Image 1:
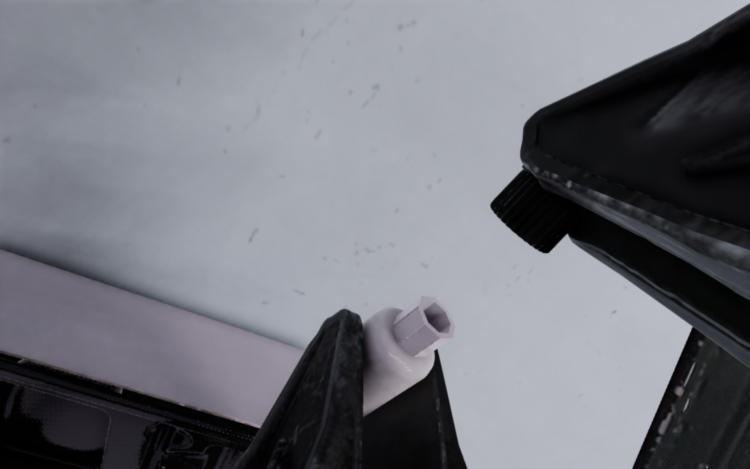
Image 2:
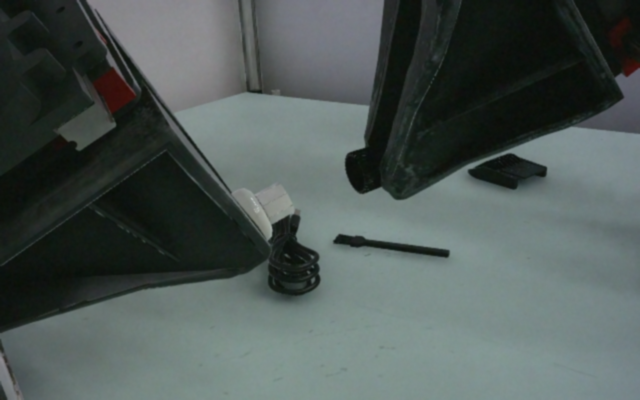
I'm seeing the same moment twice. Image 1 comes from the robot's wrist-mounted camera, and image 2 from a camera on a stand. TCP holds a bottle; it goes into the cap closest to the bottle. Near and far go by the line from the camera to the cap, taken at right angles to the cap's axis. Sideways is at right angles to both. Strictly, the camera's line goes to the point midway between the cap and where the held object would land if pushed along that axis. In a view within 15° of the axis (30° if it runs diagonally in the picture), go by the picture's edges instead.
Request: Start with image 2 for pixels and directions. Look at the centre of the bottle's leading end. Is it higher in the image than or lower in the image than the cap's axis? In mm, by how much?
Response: Higher, 0.3 mm
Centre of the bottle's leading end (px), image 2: (285, 196)
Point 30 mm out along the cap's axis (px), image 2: (279, 199)
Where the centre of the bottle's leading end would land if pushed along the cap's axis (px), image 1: (519, 230)
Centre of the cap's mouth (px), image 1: (517, 228)
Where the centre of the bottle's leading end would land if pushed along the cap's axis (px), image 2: (355, 172)

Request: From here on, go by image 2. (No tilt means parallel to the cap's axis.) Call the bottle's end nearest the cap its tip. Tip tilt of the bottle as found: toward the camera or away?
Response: As found, the tip is tilted 8° toward the camera.
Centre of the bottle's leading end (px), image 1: (437, 316)
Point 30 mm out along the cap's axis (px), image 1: (429, 321)
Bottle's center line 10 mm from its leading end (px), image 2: (260, 210)
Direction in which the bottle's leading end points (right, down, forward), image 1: [0.61, -0.60, -0.52]

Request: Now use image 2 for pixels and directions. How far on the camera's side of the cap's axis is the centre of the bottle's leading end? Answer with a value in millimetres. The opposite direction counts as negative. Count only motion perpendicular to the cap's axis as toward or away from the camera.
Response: 0.4
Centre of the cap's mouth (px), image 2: (354, 173)

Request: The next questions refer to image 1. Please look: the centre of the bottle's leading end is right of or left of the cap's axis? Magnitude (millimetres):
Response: Right, 0.5 mm

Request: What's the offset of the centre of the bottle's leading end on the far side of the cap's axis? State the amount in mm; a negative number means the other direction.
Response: -0.3

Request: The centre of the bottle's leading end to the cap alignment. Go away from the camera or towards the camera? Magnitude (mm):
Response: Away, 0.3 mm
